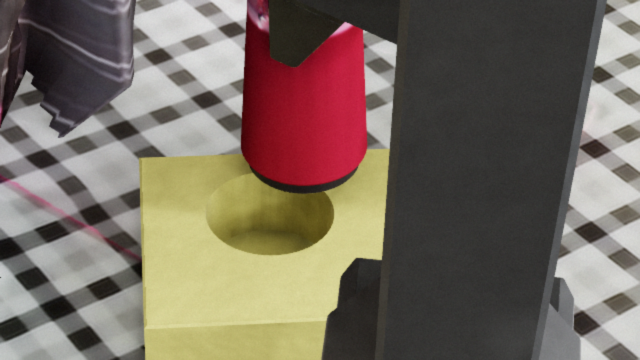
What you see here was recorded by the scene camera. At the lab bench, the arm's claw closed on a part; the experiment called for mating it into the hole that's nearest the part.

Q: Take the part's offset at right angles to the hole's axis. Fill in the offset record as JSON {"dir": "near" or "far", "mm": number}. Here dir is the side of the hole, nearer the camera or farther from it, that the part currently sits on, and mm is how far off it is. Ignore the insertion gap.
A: {"dir": "far", "mm": 20}

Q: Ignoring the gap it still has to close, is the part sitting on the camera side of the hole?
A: No

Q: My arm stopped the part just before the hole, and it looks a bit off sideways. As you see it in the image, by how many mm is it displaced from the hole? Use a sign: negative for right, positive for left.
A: -13 mm

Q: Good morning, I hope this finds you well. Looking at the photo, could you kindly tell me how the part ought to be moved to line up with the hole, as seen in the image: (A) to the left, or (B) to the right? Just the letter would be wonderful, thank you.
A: A

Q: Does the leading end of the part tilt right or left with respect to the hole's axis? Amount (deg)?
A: right, 1°

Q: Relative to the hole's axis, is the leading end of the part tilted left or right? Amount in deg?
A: right, 1°

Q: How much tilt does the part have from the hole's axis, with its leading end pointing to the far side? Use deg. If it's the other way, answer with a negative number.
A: 0

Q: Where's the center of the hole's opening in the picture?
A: (269, 212)

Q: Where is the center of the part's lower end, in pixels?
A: (303, 159)

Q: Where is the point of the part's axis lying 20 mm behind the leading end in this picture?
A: (304, 119)

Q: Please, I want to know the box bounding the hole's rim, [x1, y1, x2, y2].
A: [205, 171, 334, 255]

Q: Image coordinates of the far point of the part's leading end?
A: (304, 125)

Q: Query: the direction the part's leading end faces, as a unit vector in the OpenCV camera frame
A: [-0.01, 0.77, 0.64]

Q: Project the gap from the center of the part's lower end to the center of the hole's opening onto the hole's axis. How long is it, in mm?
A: 11 mm

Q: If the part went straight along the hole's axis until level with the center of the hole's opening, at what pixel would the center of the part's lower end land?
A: (303, 181)

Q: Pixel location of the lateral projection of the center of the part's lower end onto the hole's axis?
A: (270, 190)

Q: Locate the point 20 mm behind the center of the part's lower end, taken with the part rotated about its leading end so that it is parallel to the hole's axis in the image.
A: (305, 119)
